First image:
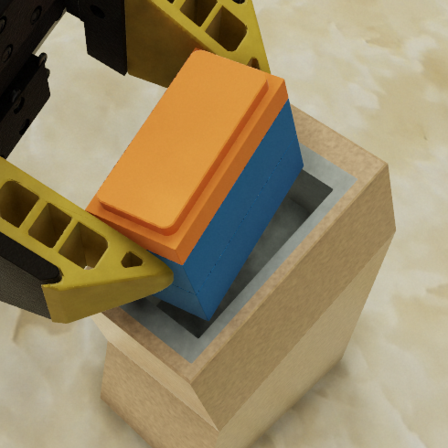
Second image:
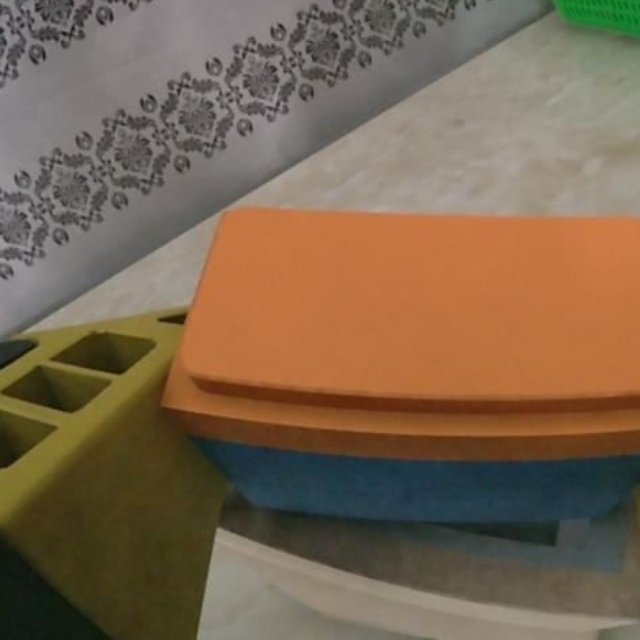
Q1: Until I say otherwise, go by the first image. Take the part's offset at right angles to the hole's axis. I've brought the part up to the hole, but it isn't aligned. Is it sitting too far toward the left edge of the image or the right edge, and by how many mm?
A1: The left edge, 2.0 mm
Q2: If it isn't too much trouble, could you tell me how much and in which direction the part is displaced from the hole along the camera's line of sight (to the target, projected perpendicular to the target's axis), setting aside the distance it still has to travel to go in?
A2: 2.4 mm away from the camera
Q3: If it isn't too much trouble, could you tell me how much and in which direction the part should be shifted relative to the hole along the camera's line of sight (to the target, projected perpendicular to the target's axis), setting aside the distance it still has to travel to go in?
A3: 2.4 mm toward the camera
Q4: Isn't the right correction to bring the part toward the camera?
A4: Yes
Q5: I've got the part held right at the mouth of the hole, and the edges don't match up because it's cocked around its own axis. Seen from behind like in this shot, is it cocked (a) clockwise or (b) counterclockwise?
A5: b
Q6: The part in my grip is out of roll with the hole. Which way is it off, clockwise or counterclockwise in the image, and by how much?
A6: Counterclockwise, by 12°.
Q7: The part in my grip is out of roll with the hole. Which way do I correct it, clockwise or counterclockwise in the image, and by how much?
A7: Clockwise, by 12°.
